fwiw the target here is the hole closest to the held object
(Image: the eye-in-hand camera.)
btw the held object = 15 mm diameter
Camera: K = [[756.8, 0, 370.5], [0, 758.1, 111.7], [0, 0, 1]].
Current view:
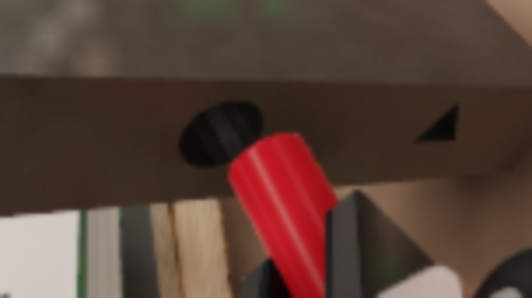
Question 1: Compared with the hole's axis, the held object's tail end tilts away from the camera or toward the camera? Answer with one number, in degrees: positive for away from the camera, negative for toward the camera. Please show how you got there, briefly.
If it were straight, the held object would be seen about 53° from end-on
It's seen about 65° from end-on
Its tail end leans 65 - 53 = 12° away from the camera, so its leading end points toward the camera
Answer: 12

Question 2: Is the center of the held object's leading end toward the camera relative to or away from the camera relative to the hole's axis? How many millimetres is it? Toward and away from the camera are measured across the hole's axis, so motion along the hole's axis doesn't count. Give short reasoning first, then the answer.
Leading end at (264, 155), hole at (222, 134)
Gap along the axis ≈ 11.7 mm
Pushed straight in, it lands at (238, 112)
Its miss has a component of 11.0 px toward the camera
Scale that way ≈ 3.39 px/mm
Offset = 11.0 / 3.39 = 3.2 mm
Answer: toward, 3.2 mm

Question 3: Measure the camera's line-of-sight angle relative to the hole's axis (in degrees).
50 deg

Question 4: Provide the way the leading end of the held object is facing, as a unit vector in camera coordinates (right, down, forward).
[-0.50, -0.77, 0.40]

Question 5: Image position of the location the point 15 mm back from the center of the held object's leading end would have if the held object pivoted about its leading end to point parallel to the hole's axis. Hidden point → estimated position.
(300, 216)
